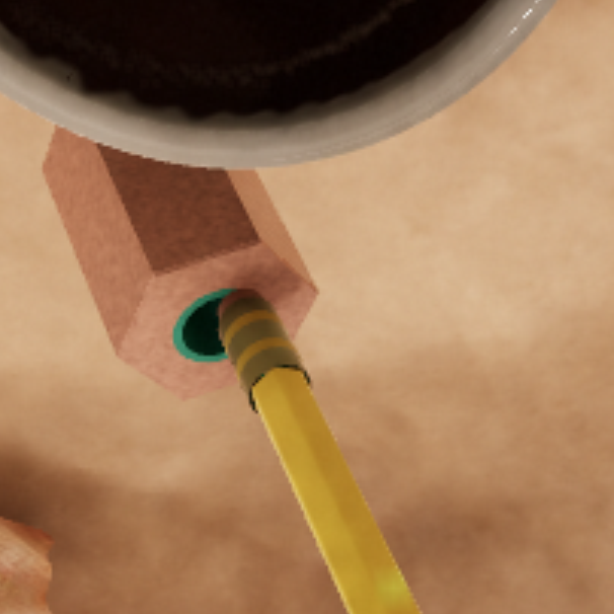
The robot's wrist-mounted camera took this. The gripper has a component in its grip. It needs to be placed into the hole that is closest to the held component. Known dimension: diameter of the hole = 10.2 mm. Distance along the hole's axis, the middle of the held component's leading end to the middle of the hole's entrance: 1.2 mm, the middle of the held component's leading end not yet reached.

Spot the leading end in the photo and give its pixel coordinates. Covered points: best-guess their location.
(239, 305)
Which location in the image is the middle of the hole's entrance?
(220, 326)
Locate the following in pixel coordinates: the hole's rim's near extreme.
(207, 301)
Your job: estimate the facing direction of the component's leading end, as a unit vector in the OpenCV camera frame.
[-0.30, -0.72, 0.63]
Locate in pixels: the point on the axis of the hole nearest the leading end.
(223, 332)
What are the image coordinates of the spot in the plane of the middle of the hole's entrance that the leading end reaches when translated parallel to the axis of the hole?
(236, 298)
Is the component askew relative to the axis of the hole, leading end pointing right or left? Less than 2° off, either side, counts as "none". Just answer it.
none
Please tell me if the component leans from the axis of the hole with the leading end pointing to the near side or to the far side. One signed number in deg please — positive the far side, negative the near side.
+9
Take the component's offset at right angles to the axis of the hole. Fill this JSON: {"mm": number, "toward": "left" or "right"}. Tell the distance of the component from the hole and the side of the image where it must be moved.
{"mm": 3, "toward": "left"}
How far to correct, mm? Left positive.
3 mm
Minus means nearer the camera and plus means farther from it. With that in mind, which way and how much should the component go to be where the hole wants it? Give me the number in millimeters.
+3 mm
